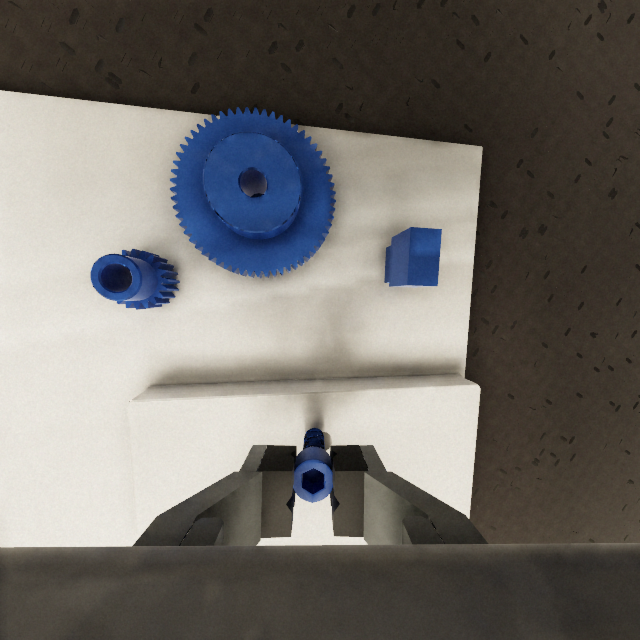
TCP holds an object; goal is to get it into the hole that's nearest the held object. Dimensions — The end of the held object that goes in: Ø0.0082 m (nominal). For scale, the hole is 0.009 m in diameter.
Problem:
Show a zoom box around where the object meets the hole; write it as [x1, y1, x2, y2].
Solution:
[260, 380, 370, 490]
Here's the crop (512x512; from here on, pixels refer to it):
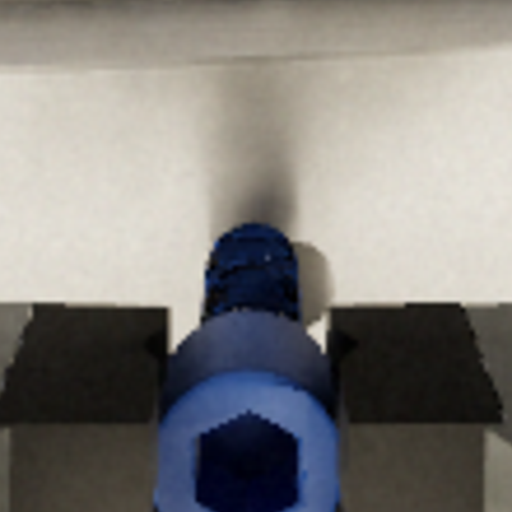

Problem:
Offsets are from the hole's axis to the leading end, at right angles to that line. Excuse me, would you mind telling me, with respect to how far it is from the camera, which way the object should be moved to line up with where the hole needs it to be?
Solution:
Farther from the camera

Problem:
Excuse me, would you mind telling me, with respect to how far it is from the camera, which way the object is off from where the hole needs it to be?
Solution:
Too near the camera

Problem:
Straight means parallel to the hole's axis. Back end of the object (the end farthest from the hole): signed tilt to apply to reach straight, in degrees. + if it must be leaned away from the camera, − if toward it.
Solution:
9°

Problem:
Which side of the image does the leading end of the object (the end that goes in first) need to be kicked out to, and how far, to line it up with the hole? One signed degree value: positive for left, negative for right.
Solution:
6°

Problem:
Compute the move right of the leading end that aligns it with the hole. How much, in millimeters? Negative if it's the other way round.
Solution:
2.7

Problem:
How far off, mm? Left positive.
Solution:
2.7 mm
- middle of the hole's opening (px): [287, 288]
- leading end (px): [252, 266]
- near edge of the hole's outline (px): [278, 244]
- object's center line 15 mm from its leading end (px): [249, 357]
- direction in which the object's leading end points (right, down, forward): [-0.01, 0.03, 1.00]
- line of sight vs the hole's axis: 34°
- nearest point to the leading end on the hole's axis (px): [291, 302]
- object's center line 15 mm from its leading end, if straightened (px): [275, 381]
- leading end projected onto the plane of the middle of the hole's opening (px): [249, 252]
